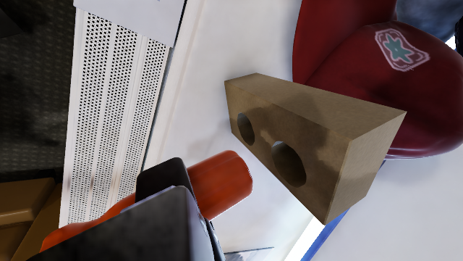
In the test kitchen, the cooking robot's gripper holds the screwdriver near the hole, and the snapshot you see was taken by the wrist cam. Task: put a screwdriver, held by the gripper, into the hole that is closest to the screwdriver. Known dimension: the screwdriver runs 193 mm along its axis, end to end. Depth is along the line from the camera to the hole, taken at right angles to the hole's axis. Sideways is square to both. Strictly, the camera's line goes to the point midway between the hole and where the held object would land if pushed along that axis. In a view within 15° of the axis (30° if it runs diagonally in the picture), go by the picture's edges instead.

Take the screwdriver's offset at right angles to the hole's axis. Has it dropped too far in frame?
No

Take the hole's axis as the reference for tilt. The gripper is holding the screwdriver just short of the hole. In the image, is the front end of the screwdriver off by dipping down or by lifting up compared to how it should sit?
up

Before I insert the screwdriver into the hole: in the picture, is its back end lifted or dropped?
Dropped
